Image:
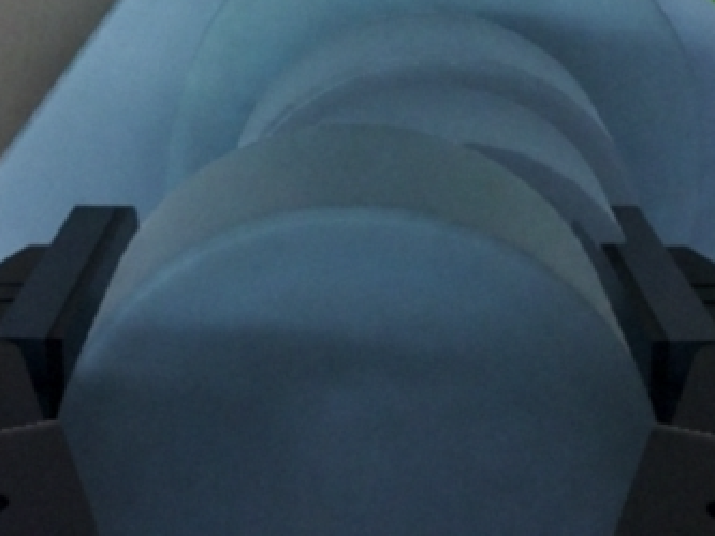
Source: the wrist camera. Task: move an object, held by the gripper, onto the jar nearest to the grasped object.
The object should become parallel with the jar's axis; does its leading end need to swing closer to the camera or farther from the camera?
Closer

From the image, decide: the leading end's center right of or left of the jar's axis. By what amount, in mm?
Left, 9.5 mm

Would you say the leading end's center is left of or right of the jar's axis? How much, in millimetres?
Left, 9.5 mm

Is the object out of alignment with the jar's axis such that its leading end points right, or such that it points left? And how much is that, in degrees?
Right, 0.3°

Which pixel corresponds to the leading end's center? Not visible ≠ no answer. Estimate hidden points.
(354, 368)

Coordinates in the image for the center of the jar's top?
(441, 330)

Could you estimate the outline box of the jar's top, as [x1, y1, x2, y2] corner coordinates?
[238, 143, 647, 504]

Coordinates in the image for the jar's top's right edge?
(649, 317)

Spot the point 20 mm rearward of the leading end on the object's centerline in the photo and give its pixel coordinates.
(354, 478)

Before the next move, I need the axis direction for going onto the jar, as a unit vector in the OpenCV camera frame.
[0.03, -0.27, 0.96]

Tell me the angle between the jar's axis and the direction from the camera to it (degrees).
29.3°

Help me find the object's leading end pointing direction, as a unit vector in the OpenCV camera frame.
[0.04, -0.23, 0.97]

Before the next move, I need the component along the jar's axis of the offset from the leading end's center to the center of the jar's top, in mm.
7.4 mm

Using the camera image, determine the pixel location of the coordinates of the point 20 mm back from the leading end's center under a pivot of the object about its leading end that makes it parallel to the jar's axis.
(356, 486)

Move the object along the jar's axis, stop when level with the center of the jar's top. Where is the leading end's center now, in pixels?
(353, 332)
